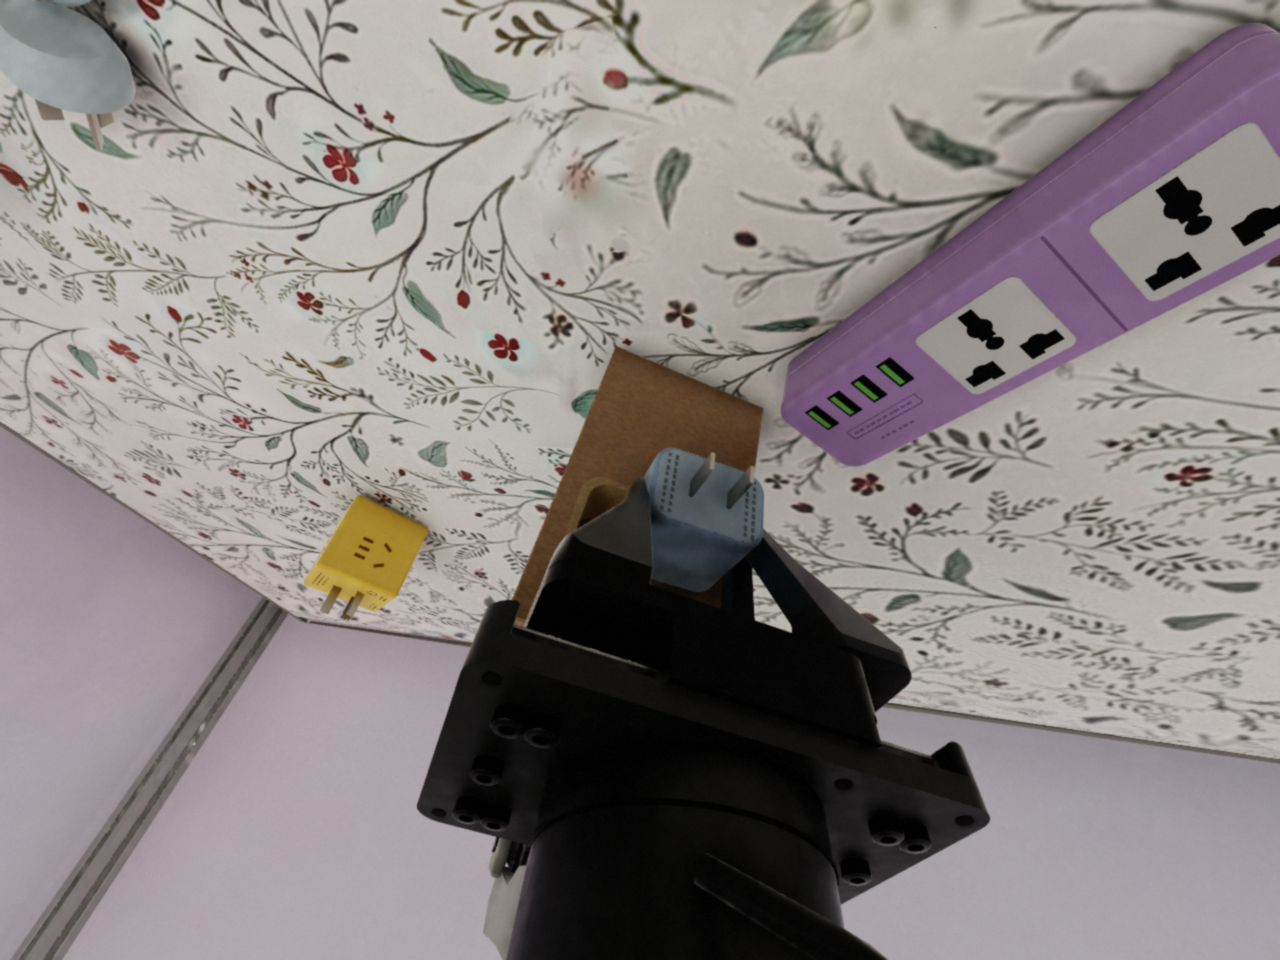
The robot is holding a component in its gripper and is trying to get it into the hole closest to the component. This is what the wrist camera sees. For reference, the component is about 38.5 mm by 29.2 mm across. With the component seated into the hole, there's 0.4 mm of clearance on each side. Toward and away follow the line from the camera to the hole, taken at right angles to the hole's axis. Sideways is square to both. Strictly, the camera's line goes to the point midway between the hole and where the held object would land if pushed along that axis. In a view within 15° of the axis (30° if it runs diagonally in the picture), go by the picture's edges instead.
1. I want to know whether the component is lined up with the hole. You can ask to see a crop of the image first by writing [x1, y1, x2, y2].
[530, 370, 850, 690]
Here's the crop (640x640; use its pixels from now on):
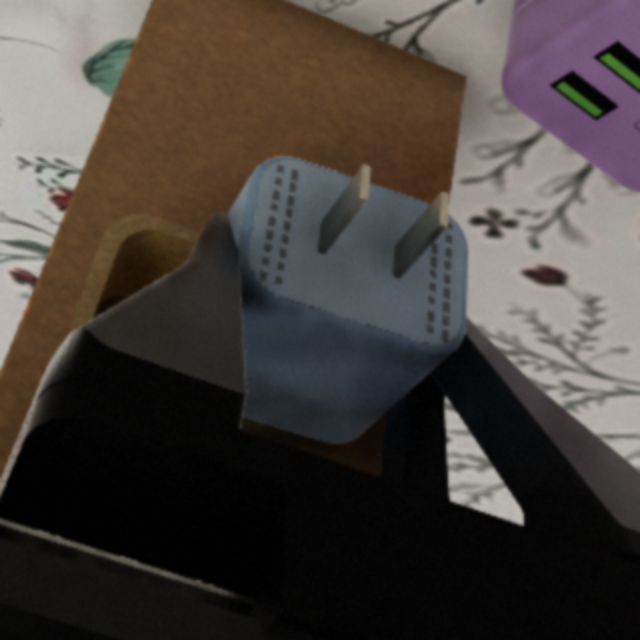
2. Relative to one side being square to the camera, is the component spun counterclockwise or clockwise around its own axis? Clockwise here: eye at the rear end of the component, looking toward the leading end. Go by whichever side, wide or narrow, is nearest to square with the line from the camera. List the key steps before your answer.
Across its leading end, its midline runs from [175, 326] to [368, 385]
Square to the camera, that would run from [193, 289] to [354, 423]
So it's rolled about 27° counterclockwise
Answer: Counterclockwise
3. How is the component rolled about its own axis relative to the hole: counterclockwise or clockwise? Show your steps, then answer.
Across its leading end, its midline runs from [175, 326] to [368, 385]
Matched to the hole, that would run from [177, 318] to [367, 392]
So it's rolled about 5° counterclockwise
Answer: Counterclockwise
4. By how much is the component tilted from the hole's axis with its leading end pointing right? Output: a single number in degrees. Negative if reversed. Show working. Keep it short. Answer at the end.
Leading end at [273, 356]
50 mm back along its center line: [391, 212]
If it were straight, that would be at [387, 212]
The difference has a component of 2.9 px right
At about 6.75 px/mm, that's 2.9 / 6.75 = 0.4 mm
Its rear end leans asin(0.4 / 50) = 0° that way
Answer: 0
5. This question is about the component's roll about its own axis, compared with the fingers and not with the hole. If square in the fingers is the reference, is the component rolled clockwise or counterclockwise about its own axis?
Counterclockwise
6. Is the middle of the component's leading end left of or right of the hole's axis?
Right
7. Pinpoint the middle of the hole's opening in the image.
[205, 318]
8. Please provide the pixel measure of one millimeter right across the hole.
5.4
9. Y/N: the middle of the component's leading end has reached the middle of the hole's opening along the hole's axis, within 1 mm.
Yes
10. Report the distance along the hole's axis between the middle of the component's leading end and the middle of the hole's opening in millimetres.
0.4 mm
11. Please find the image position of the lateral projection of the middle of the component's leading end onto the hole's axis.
[206, 317]
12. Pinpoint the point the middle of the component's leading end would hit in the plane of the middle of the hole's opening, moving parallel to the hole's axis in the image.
[272, 357]
